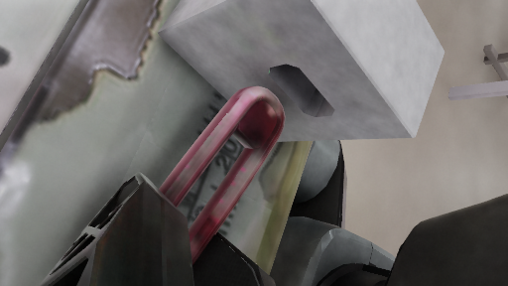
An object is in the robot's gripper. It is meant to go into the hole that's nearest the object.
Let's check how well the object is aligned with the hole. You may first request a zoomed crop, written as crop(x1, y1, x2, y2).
crop(140, 20, 380, 260)
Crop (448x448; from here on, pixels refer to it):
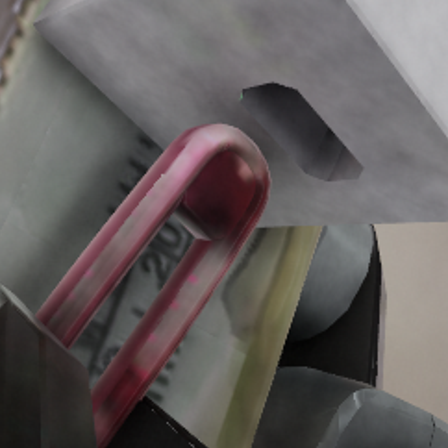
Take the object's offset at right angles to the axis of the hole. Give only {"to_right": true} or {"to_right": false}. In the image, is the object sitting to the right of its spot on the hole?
{"to_right": false}
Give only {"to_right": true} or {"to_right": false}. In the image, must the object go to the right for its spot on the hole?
{"to_right": true}
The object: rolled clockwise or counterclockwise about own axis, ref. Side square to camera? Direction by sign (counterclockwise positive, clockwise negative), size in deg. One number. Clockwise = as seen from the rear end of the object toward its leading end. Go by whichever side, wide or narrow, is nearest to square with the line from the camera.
-30
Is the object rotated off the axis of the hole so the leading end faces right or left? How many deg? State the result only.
Right, 7°
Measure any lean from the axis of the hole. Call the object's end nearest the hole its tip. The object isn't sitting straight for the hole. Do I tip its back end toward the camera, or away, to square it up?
Toward
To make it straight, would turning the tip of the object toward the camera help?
No
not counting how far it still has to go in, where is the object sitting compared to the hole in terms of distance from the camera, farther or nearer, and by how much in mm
farther, 3.4 mm
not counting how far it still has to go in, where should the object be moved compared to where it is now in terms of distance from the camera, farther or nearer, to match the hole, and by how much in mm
nearer, 3.4 mm
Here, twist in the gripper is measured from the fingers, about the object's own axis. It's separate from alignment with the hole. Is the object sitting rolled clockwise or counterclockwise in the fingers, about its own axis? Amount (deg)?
Clockwise, 1°
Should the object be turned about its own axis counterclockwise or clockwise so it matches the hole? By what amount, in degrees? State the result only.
0°
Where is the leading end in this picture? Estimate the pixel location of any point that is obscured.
(245, 143)
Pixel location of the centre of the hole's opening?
(302, 135)
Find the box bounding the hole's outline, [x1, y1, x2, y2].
[241, 81, 362, 181]
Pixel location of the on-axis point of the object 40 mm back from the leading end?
(96, 348)
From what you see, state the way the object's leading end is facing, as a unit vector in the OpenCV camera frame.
[0.55, -0.77, 0.32]
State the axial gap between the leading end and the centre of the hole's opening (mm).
4.0 mm
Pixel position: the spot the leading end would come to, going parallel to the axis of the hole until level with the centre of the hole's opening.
(256, 124)
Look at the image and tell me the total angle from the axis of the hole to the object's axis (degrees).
8°
